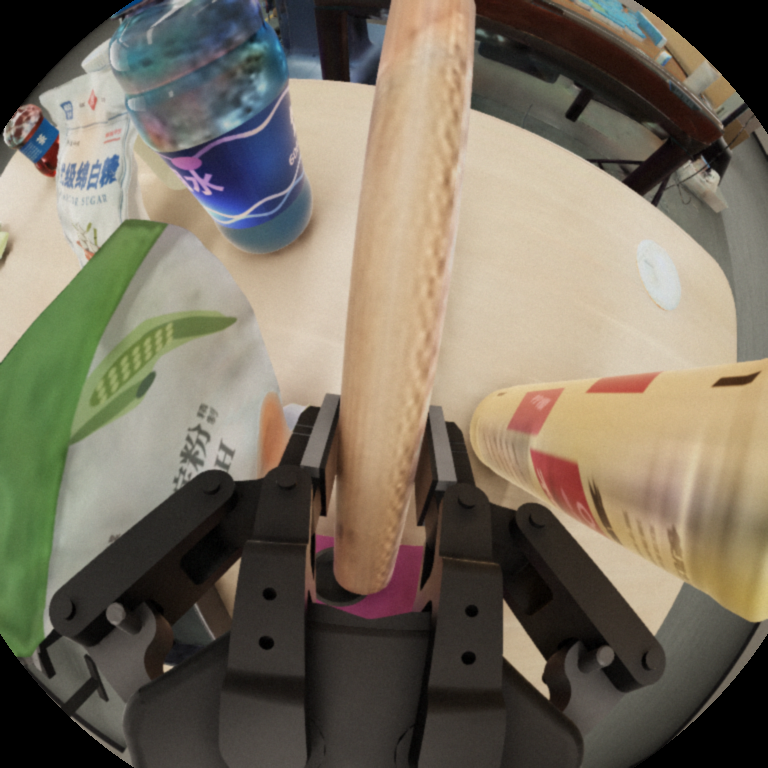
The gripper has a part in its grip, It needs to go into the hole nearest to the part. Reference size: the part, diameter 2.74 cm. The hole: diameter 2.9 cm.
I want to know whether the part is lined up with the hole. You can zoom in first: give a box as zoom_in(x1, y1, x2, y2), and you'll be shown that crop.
zoom_in(220, 420, 480, 680)
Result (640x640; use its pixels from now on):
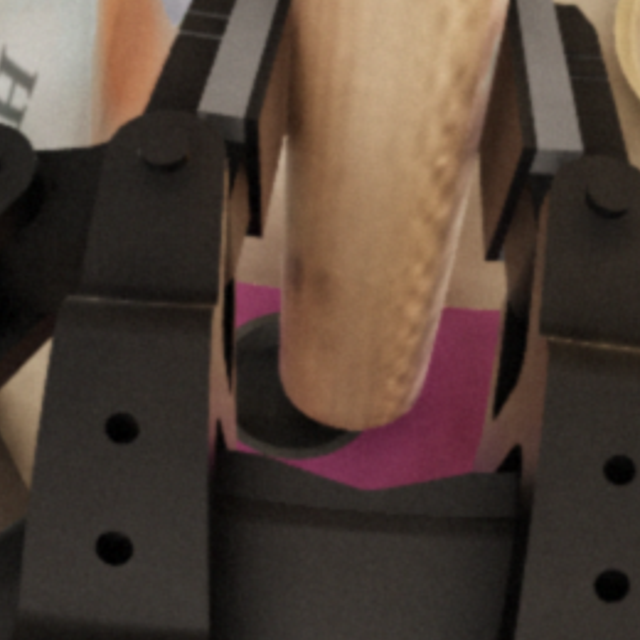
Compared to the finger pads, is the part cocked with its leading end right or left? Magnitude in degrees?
0 degrees
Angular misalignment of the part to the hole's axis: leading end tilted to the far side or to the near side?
Near side
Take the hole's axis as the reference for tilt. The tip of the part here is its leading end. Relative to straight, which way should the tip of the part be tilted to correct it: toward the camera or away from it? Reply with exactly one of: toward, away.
away
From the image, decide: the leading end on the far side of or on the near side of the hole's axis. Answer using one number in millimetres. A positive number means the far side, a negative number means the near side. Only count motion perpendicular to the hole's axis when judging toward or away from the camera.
1.1
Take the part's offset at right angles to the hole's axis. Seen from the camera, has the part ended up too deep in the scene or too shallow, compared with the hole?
Too deep
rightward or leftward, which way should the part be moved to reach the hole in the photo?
leftward
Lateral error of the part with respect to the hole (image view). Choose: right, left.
Right
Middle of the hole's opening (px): x=293, y=382
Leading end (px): x=351, y=373
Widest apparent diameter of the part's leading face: 144 px
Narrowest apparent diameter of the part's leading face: 111 px
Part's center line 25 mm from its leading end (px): x=362, y=293
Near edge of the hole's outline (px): x=286, y=448
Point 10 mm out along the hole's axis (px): x=294, y=361
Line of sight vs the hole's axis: 24 degrees
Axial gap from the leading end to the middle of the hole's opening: 5.0 mm
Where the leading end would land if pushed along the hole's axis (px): x=349, y=383
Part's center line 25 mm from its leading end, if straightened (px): x=361, y=314
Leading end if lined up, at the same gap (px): x=293, y=372
